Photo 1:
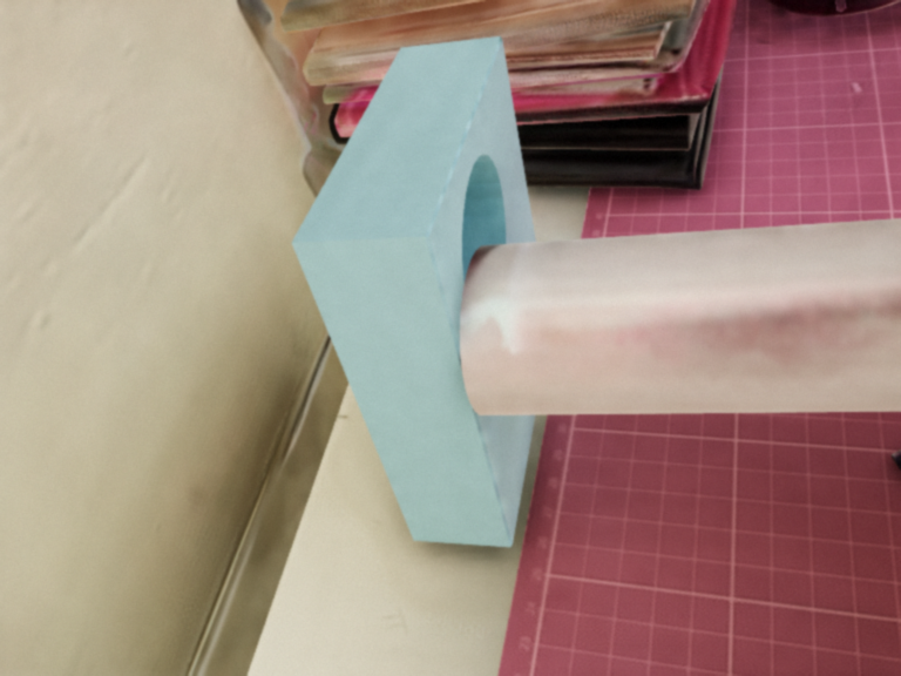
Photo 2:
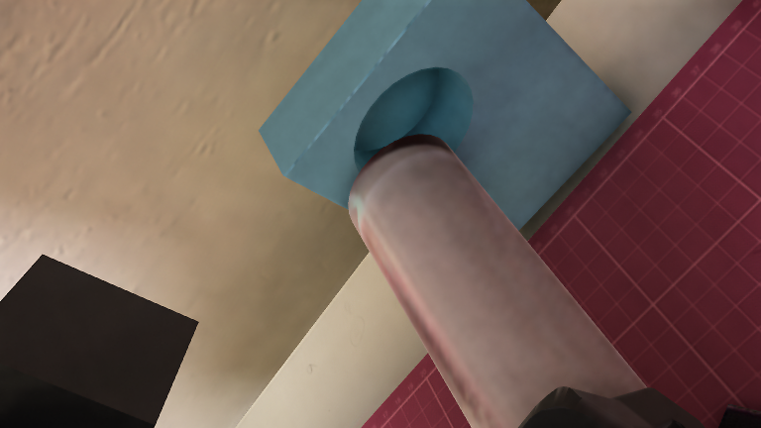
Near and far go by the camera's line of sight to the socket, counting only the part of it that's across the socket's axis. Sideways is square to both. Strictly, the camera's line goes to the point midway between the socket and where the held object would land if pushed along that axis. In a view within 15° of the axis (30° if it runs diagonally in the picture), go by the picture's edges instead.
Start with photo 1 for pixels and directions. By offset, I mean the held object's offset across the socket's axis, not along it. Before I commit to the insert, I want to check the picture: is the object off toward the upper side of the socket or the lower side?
It's off toward the lower side in the picture.
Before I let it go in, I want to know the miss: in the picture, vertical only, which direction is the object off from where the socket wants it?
Down
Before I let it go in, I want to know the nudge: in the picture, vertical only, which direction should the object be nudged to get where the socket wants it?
Up
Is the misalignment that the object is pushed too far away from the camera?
No
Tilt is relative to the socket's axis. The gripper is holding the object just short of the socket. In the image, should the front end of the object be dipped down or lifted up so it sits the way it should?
up
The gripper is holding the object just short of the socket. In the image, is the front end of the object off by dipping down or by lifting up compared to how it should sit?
down
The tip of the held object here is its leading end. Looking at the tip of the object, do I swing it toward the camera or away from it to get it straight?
Toward
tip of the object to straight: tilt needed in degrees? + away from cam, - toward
-2°
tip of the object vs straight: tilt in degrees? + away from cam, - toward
+2°
